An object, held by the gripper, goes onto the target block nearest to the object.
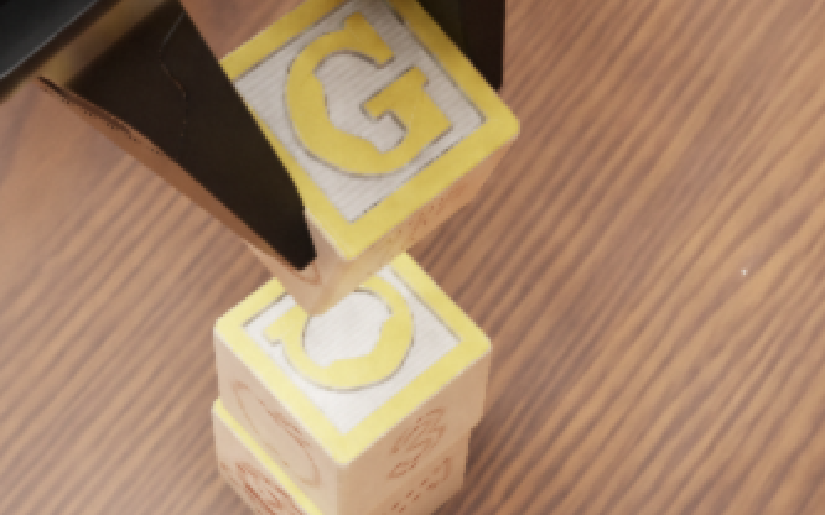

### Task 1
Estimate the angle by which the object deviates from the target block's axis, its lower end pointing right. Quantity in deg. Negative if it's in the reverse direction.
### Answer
-9
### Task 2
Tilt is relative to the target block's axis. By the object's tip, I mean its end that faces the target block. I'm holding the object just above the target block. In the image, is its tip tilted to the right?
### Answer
No
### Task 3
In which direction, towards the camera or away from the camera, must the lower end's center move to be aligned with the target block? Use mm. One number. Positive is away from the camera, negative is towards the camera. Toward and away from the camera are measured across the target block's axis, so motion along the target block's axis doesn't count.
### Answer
-9
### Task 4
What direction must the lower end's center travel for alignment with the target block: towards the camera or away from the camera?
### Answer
Towards
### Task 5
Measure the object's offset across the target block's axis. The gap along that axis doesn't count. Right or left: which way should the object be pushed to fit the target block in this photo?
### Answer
It should be pushed to the right.
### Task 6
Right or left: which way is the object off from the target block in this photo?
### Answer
It's off to the left.
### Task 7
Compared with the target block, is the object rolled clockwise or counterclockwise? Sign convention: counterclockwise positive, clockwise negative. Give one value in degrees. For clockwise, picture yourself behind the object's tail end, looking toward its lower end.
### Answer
0
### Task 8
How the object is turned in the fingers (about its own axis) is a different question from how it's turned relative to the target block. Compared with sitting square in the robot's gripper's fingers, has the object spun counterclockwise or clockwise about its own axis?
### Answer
Clockwise
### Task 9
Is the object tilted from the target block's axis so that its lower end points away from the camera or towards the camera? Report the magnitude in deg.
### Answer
10 deg away
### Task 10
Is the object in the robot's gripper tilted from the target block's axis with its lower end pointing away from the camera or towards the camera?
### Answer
Away
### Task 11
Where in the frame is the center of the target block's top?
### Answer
x=353, y=334
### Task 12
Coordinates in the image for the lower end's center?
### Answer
x=326, y=174
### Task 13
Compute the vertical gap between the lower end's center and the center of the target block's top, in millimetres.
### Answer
34
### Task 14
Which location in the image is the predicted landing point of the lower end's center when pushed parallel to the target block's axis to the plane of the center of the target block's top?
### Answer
x=327, y=278
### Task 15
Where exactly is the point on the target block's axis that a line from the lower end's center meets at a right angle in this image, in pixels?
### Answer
x=355, y=235
